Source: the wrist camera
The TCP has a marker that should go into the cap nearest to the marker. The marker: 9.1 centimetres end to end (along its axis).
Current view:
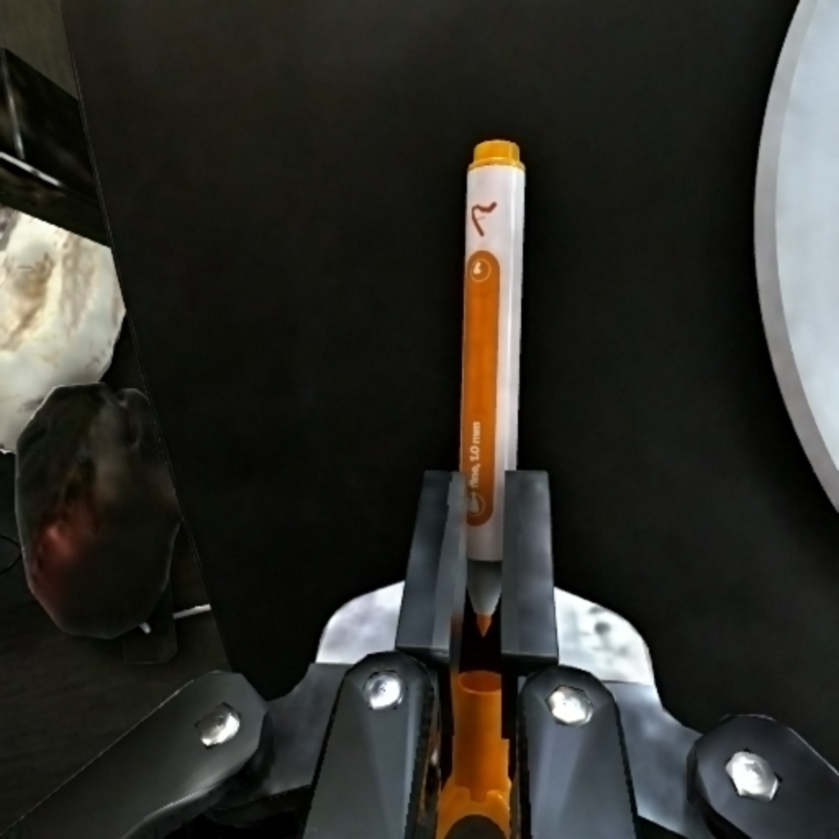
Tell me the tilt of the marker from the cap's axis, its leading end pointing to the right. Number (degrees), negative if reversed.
0

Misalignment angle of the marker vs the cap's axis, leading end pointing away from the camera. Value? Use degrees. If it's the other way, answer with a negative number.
1

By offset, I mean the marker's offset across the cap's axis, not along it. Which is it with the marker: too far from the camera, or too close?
Too far from the camera, 2.3 mm.

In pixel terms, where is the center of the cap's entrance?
(481, 681)

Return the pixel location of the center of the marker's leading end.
(483, 638)

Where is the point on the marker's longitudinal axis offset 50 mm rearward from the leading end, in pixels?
(490, 372)

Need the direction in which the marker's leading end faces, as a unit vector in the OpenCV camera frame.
[-0.02, 1.00, 0.04]

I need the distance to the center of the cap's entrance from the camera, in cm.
12.6 cm

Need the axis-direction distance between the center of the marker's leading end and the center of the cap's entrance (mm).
7.3 mm

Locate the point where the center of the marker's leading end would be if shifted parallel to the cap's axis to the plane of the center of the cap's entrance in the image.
(482, 676)
